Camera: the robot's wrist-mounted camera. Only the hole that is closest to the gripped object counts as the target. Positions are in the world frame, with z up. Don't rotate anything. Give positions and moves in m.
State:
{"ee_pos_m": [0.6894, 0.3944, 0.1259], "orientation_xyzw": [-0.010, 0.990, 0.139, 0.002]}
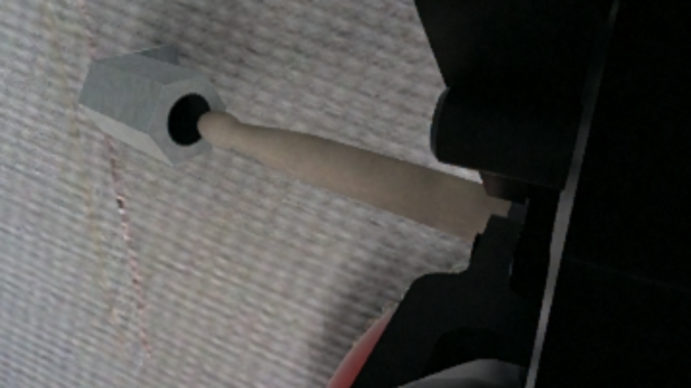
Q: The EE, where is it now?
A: [0.6894, 0.3944, 0.1259]
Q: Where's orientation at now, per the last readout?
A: [-0.010, 0.990, 0.139, 0.002]
